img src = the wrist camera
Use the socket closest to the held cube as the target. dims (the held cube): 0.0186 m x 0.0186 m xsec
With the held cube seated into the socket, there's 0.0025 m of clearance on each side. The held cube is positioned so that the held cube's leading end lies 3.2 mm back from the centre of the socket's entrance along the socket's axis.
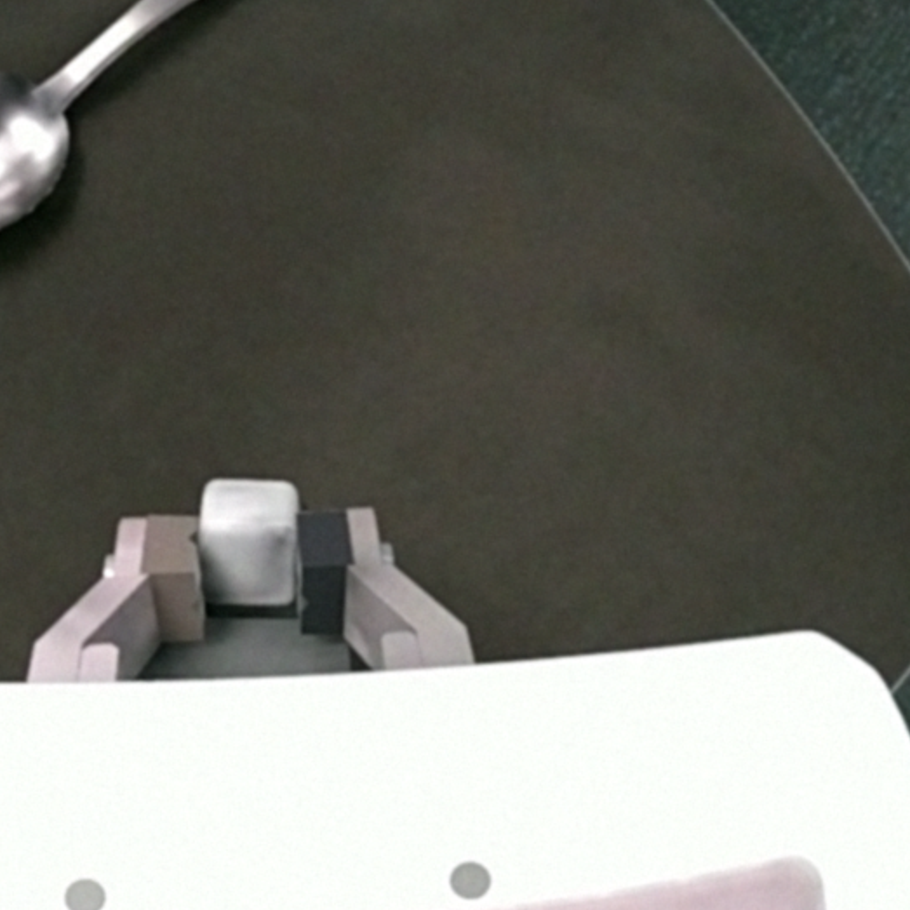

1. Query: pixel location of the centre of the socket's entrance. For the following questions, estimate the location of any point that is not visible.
(256, 577)
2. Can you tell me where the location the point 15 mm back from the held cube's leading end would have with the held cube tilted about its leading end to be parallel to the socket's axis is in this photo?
(250, 524)
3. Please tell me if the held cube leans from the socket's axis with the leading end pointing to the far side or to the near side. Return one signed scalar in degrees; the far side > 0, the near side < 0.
-10
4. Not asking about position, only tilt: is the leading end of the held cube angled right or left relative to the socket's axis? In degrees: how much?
0 degrees
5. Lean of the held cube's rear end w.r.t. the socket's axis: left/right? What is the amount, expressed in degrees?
0 degrees
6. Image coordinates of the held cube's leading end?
(247, 580)
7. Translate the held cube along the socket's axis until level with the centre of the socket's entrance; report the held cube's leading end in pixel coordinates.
(247, 591)
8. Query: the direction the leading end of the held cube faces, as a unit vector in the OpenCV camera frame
[-0.04, 0.88, 0.48]
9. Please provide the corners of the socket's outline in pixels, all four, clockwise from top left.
(201, 537), (310, 539), (317, 619), (197, 617)
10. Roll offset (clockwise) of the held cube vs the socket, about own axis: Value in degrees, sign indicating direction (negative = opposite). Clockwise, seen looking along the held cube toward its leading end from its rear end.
2
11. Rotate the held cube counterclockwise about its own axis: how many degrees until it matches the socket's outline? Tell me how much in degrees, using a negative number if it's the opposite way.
2
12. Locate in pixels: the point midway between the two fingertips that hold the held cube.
(248, 538)
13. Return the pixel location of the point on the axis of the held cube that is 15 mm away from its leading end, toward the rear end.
(250, 516)
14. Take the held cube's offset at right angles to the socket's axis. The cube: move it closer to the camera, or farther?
Farther
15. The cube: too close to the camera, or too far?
Too close
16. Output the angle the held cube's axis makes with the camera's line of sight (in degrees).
55 degrees
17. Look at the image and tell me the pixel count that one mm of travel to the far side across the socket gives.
3.4
